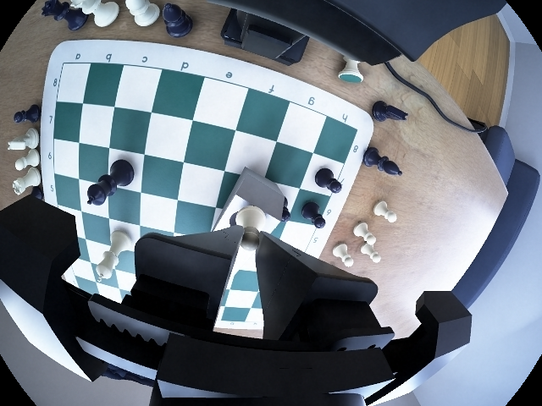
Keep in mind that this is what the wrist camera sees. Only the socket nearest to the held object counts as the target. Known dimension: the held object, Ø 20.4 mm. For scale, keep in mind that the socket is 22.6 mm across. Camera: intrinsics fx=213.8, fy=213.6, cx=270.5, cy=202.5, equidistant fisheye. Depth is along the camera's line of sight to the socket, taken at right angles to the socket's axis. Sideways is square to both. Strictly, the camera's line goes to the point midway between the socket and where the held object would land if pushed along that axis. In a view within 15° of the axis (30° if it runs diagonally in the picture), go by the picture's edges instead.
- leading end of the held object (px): [250, 218]
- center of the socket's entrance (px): [244, 224]
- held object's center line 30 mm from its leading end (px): [249, 245]
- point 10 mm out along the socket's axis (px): [240, 232]
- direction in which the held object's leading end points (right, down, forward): [-0.05, -0.46, 0.89]
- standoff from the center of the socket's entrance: 0.32 cm
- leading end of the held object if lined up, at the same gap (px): [243, 226]
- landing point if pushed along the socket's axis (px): [251, 215]
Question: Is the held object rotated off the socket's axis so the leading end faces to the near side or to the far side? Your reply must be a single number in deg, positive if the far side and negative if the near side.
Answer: 6
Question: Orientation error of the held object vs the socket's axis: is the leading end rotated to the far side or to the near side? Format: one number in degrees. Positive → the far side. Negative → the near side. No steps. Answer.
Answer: 6
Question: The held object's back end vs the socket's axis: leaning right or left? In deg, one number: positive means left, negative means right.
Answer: -9
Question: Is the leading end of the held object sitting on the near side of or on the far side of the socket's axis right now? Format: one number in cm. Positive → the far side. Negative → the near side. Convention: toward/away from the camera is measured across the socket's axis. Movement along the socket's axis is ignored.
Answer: -0.96
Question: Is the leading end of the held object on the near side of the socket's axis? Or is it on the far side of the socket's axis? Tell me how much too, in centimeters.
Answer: near side, 0.96 cm
